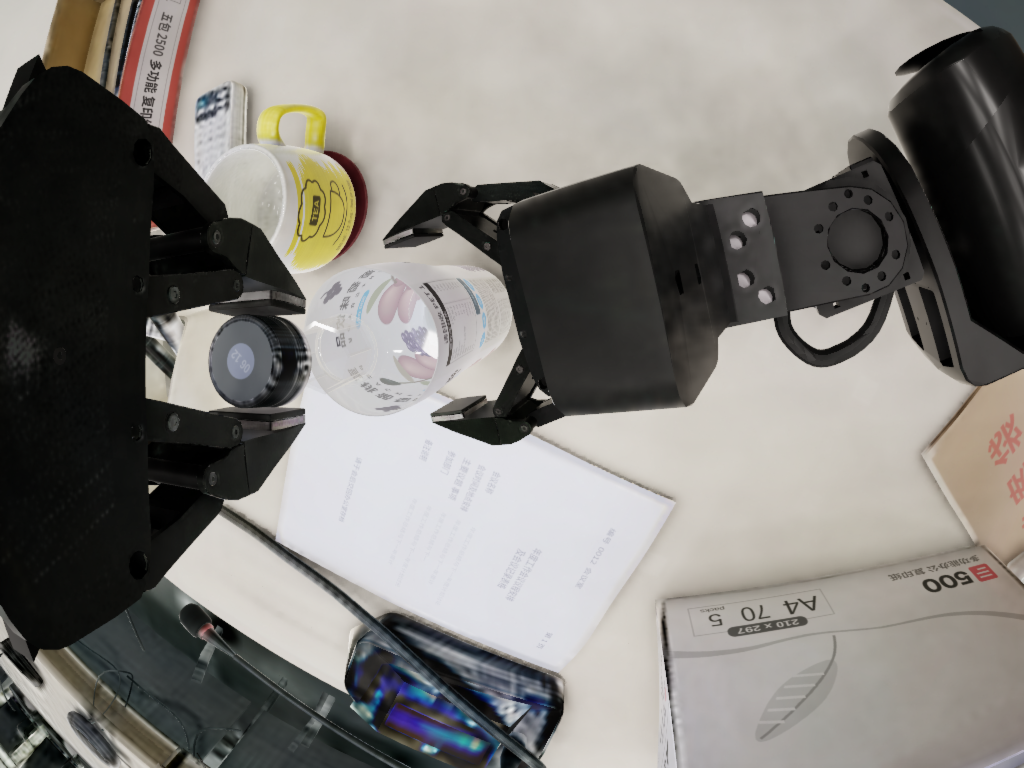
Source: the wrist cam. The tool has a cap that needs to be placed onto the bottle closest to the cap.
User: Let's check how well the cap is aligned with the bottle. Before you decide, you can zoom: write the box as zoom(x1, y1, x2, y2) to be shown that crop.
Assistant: zoom(190, 260, 360, 430)
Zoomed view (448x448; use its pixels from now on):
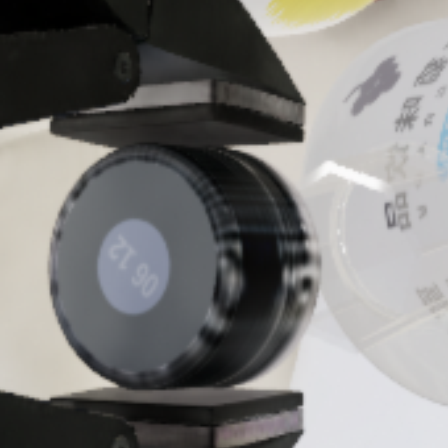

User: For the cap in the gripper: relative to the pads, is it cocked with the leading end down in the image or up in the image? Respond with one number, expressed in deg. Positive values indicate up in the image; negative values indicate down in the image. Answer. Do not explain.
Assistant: 0

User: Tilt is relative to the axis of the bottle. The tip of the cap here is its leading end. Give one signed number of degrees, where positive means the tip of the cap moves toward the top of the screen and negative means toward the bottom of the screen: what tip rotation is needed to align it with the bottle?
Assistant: 10

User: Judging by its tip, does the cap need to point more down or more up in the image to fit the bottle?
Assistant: up

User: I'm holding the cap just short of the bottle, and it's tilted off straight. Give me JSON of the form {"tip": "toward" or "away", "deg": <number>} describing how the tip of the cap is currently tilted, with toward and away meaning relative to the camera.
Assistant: {"tip": "away", "deg": 8}

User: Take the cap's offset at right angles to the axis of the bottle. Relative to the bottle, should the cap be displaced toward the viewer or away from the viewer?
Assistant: Toward the viewer

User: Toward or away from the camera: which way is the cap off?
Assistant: Away from the camera

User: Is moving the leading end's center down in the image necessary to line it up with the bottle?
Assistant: Yes

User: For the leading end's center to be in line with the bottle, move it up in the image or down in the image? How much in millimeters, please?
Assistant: 3.9 mm down

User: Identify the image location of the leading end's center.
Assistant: (222, 267)

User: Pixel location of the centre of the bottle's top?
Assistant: (341, 259)

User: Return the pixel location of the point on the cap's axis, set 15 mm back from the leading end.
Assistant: (158, 266)

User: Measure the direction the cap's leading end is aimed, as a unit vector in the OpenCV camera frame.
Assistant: [0.11, -0.03, 0.99]

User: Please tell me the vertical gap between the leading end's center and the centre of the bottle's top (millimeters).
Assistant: 8.8

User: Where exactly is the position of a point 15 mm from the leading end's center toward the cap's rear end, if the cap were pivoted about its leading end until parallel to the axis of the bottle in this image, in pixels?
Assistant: (151, 290)

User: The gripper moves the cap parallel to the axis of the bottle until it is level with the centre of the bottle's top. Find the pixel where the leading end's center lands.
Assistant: (260, 255)
